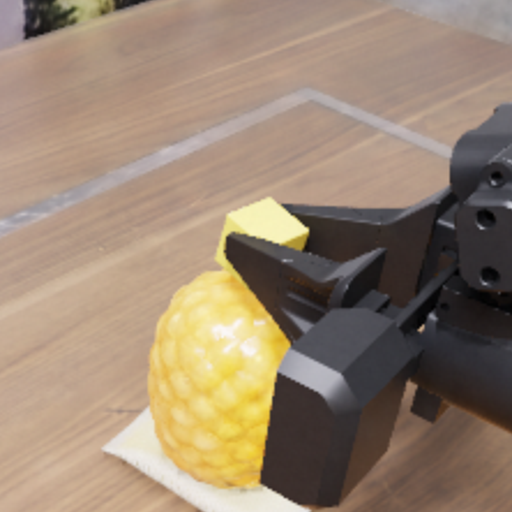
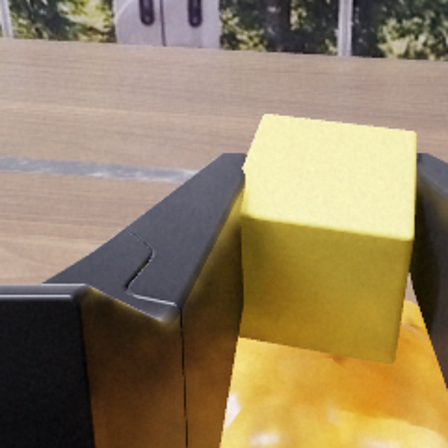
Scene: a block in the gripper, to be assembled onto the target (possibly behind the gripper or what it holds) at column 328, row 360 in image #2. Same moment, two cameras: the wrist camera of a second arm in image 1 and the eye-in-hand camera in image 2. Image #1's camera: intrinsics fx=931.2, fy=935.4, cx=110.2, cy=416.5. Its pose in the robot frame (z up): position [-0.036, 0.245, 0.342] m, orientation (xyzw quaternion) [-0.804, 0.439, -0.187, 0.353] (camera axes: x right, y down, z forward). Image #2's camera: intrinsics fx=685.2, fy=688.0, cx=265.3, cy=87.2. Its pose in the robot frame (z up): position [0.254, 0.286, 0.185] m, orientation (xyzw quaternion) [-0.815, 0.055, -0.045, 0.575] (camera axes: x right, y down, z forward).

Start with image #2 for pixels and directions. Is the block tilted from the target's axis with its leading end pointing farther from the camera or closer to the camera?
farther
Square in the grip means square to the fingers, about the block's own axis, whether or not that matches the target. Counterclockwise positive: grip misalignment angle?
-12°
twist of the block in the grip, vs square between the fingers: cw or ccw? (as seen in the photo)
cw
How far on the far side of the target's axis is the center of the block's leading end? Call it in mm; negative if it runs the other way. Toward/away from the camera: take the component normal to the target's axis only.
3
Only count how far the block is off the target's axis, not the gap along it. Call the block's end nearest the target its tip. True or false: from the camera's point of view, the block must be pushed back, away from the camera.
False
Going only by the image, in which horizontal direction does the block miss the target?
Leftward
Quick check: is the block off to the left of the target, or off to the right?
It's off to the left.
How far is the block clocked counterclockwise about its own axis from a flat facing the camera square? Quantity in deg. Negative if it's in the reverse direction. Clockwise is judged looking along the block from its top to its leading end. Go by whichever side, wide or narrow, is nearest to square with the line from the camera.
-5
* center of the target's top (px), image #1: [259, 291]
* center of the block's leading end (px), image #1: [253, 267]
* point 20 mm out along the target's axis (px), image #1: [263, 251]
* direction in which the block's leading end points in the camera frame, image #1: [-0.13, 0.64, 0.76]
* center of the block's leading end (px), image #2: [321, 289]
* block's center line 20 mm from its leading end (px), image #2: [327, 192]
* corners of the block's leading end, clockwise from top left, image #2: [262, 228], [401, 248], [394, 367], [228, 337]
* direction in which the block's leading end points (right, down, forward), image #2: [-0.01, 0.86, 0.50]
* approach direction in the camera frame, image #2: [-0.01, 0.94, 0.33]
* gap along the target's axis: 11 mm
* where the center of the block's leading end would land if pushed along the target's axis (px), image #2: [318, 346]
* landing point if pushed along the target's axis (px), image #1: [251, 289]
